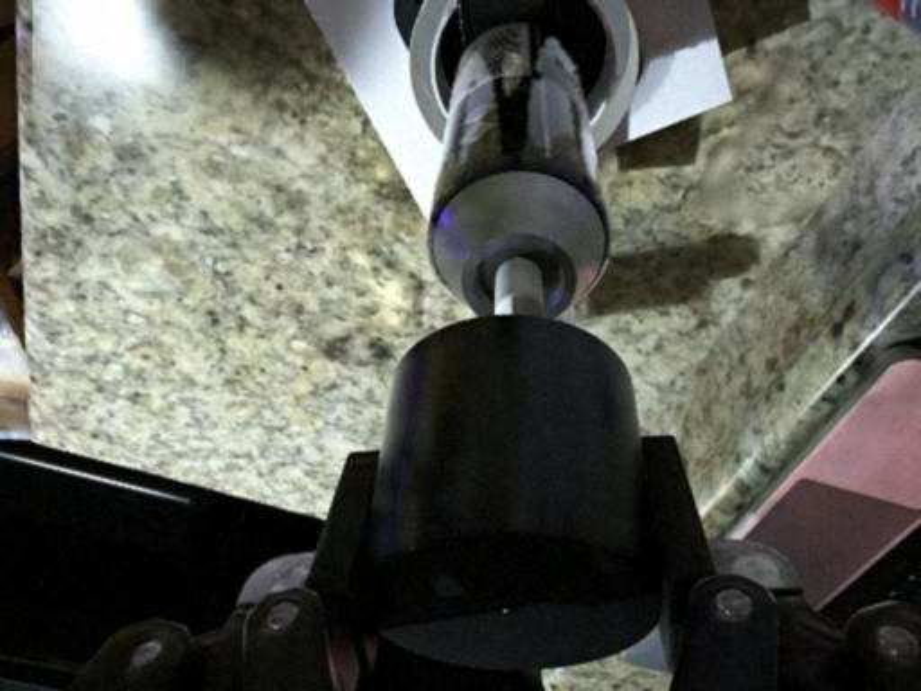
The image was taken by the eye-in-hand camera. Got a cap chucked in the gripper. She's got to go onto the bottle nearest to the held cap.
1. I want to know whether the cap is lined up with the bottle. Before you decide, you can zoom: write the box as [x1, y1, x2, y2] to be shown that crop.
[290, 170, 660, 540]
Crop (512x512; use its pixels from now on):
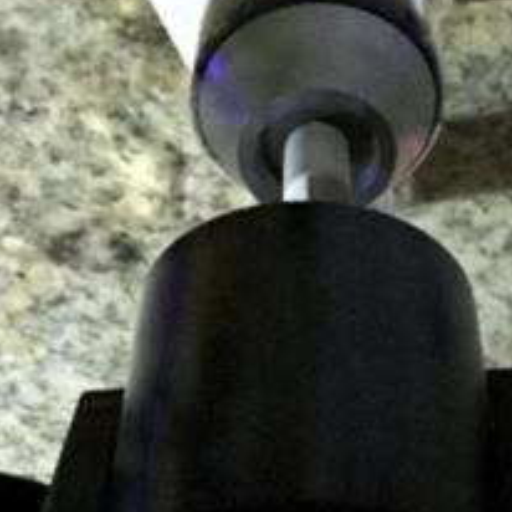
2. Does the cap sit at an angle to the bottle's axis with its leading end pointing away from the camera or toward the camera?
Toward
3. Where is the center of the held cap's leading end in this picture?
(304, 321)
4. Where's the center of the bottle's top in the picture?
(316, 202)
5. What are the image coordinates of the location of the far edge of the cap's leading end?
(305, 418)
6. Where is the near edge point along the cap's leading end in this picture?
(304, 199)
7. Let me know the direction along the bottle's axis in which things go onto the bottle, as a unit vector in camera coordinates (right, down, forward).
[0.06, -0.63, 0.78]
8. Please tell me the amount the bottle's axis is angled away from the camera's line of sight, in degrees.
37
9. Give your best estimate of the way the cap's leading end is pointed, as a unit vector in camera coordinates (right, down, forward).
[0.05, -0.71, 0.70]
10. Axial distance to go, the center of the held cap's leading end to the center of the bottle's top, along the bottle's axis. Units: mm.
31 mm
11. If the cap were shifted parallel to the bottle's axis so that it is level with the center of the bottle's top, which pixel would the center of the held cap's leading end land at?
(305, 201)
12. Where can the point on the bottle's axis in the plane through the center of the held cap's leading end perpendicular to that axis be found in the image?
(317, 323)
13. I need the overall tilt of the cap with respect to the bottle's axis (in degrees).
7
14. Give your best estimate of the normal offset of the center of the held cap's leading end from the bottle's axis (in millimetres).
2
